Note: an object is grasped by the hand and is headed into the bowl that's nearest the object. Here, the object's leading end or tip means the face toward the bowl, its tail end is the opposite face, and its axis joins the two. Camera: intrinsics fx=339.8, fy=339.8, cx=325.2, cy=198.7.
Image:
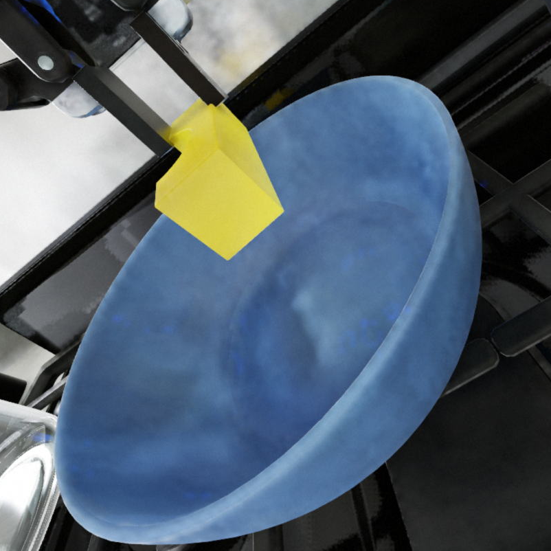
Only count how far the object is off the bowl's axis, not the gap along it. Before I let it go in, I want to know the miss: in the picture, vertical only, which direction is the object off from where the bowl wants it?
Up
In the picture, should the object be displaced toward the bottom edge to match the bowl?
Yes
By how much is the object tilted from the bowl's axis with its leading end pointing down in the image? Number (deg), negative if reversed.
0
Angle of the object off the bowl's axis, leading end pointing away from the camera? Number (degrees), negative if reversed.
0
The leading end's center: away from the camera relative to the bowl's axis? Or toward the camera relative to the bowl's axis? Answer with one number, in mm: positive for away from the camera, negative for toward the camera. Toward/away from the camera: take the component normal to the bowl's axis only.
+7.2
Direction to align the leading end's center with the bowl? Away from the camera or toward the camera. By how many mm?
toward, 7.2 mm
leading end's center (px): (237, 178)
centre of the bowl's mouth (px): (233, 226)
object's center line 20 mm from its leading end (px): (197, 141)
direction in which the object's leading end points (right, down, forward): [0.58, 0.62, 0.53]
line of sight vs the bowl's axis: 66°
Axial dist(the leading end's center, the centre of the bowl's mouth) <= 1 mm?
no
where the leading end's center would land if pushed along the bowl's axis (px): (253, 193)
